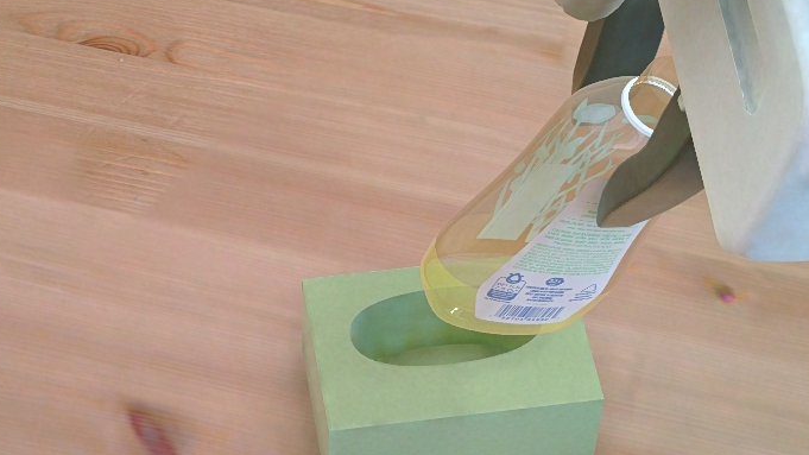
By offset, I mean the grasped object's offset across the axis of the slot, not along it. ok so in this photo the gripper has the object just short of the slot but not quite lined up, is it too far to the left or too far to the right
too far to the right
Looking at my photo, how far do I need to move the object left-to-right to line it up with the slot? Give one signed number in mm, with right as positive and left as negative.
-19.1 mm
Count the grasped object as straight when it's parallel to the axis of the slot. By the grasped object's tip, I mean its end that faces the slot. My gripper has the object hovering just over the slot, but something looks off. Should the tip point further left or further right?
Further right.
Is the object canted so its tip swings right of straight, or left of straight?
Left
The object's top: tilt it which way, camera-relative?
Away from the camera.
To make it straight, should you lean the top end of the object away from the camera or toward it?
away
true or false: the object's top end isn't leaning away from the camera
true
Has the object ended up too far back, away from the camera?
No
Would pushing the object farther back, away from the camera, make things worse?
No
